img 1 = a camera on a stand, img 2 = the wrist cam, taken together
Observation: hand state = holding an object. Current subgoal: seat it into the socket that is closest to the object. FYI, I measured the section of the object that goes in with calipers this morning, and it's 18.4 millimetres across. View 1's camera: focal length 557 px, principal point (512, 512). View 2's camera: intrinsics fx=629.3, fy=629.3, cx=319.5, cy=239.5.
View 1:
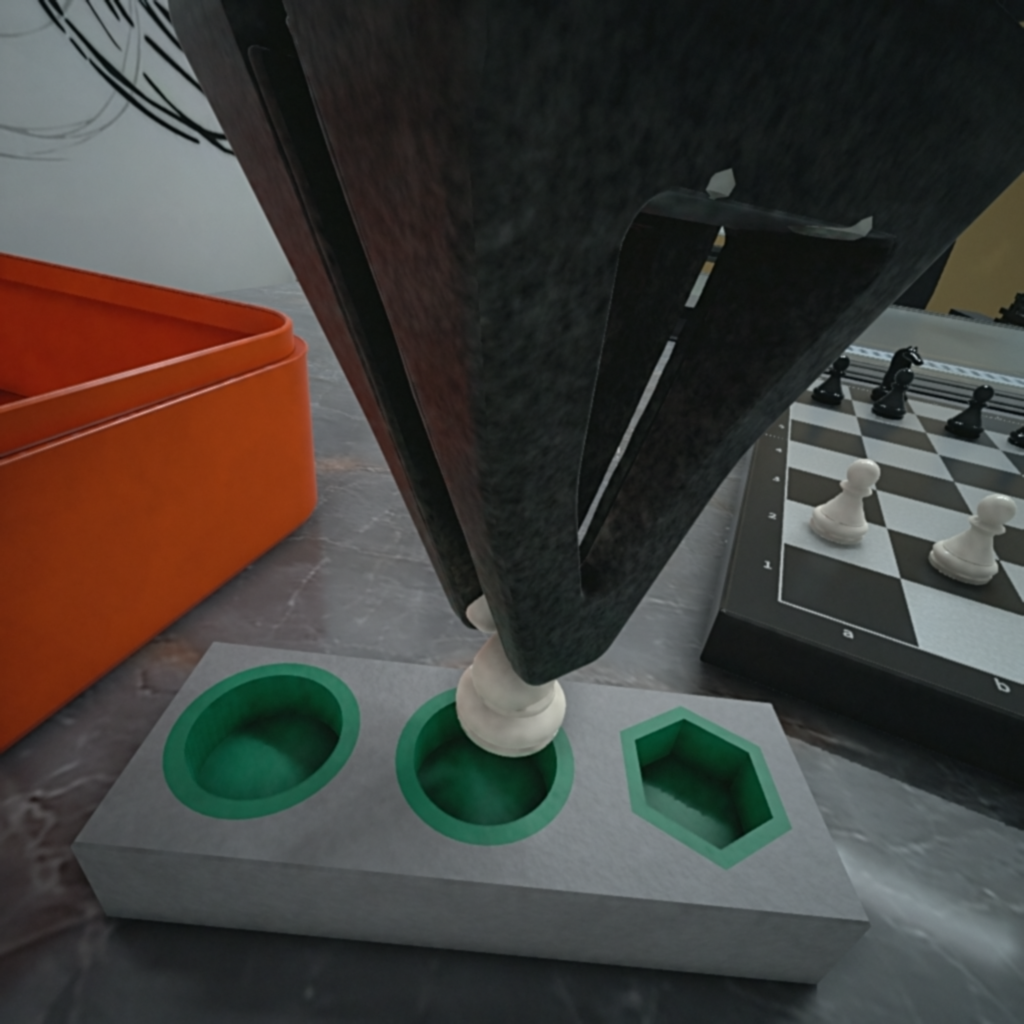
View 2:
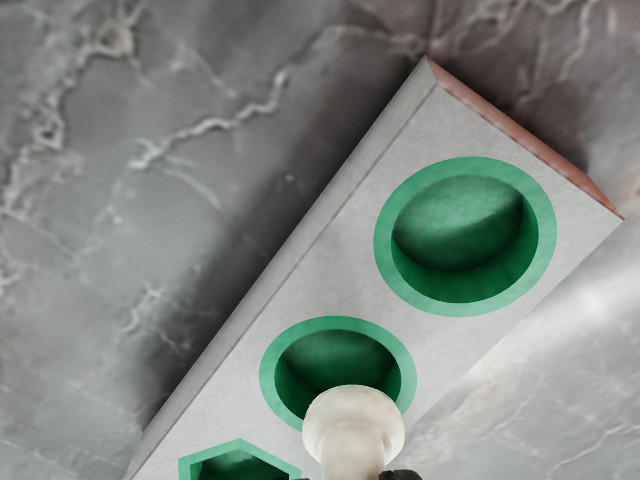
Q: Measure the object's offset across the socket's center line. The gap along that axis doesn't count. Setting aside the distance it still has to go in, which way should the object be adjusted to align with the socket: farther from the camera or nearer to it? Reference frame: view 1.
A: Nearer
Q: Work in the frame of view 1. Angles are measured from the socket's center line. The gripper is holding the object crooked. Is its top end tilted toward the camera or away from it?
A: away
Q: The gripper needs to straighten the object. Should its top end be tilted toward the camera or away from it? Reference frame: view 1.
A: toward
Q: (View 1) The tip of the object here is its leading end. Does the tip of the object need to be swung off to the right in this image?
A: Yes.
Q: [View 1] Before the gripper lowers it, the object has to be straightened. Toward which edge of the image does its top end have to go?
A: Left
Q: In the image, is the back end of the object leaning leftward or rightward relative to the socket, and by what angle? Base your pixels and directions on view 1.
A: Rightward, 3°
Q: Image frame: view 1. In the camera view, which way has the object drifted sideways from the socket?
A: To the right
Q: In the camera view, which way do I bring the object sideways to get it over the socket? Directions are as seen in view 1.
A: To the left
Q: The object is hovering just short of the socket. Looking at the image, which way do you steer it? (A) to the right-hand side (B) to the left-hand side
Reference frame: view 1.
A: B
